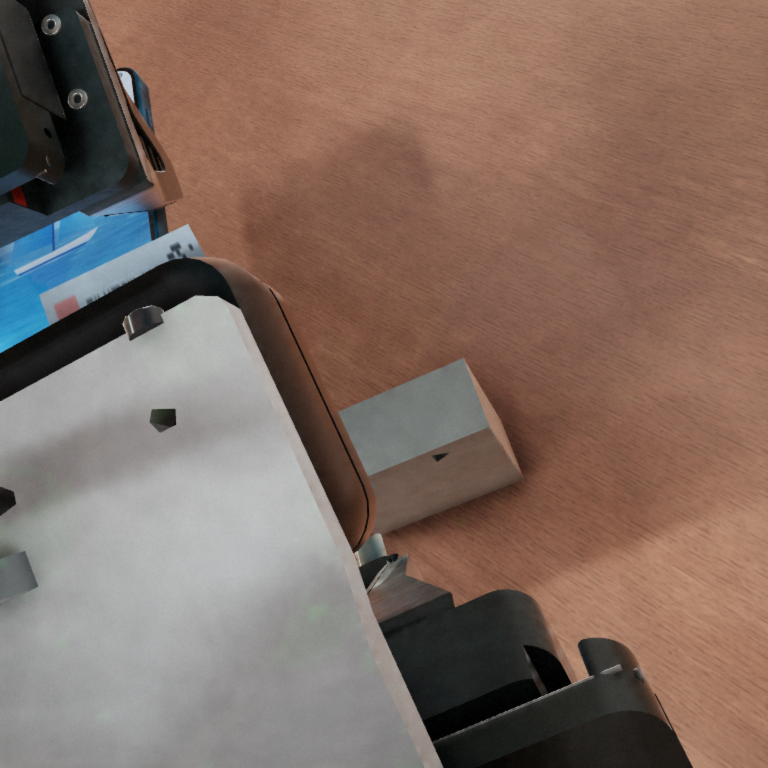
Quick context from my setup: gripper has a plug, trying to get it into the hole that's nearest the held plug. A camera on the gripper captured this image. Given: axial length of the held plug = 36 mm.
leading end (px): (367, 539)
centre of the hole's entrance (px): (354, 491)
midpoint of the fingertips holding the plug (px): (377, 591)
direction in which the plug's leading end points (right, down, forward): [-0.25, -0.72, 0.65]
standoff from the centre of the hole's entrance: 15.4 mm
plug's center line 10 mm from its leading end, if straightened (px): (376, 575)
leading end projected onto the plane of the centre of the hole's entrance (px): (353, 488)

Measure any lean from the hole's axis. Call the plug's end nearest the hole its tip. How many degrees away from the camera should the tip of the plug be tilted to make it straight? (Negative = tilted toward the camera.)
-13°

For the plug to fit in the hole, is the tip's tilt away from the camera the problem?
Yes

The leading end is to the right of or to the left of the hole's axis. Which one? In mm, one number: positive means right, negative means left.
-0.3

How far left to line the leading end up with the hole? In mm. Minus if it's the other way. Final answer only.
-0.3

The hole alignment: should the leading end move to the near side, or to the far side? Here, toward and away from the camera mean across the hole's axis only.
far side

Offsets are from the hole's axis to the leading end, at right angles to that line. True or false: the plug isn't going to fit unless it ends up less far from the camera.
False
